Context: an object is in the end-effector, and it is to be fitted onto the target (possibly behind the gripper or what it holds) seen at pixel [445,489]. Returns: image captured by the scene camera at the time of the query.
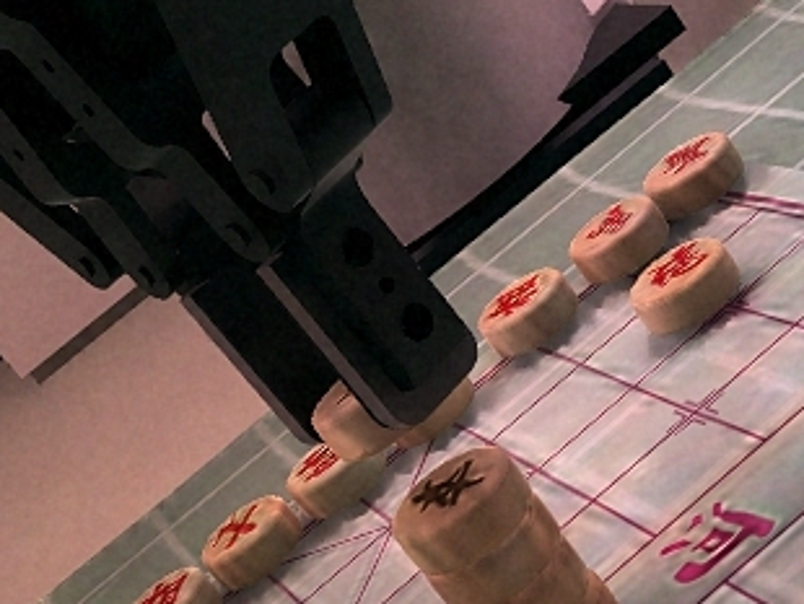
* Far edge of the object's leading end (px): [387, 405]

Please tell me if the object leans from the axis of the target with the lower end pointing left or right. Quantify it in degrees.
Right, 2°
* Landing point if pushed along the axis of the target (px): [442, 476]

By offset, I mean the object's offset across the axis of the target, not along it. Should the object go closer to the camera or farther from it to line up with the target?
Closer

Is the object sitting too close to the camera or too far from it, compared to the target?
Too far
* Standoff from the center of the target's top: 13.9 mm
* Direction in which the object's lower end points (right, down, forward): [0.60, 0.75, 0.28]

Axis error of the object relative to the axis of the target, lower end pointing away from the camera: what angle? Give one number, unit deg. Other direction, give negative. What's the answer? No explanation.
-5

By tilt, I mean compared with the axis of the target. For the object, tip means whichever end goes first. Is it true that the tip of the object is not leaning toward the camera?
No
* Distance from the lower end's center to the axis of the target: 5.6 mm
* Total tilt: 5°
